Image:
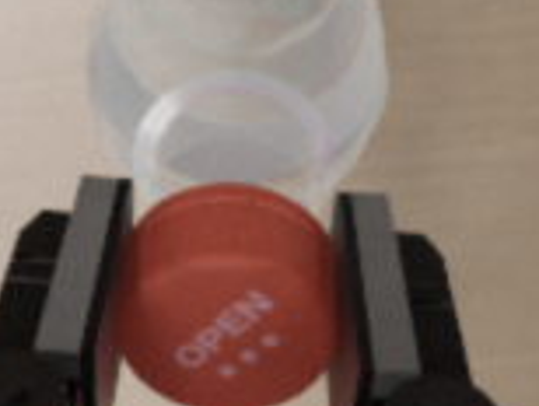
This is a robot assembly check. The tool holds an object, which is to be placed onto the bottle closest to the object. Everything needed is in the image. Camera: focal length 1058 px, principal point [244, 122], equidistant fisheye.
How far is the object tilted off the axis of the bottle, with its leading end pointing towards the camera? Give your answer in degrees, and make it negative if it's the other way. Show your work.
If it were straight, the object would be seen about 34° from end-on
It's seen about 40° from end-on
Its rear end leans 40 - 34 = 6° away from the camera, so its leading end points towards the camera
Answer: 6
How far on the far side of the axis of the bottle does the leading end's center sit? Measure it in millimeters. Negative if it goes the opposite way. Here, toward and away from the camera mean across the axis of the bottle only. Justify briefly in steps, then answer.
Leading end at [229, 268], bottle at [233, 166]
Gap along the axis ≈ 25.4 mm
Pushed straight on, it lands at [232, 176]
Its miss has a component of 10.6 px away from the camera
Scale that way ≈ 5.57 px/mm
Offset = 10.6 / 5.57 = 1.9 mm
Answer: 1.9
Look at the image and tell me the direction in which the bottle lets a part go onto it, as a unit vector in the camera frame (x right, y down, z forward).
[0.00, -0.45, 0.90]
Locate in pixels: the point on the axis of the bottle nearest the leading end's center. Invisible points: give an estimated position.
[231, 256]
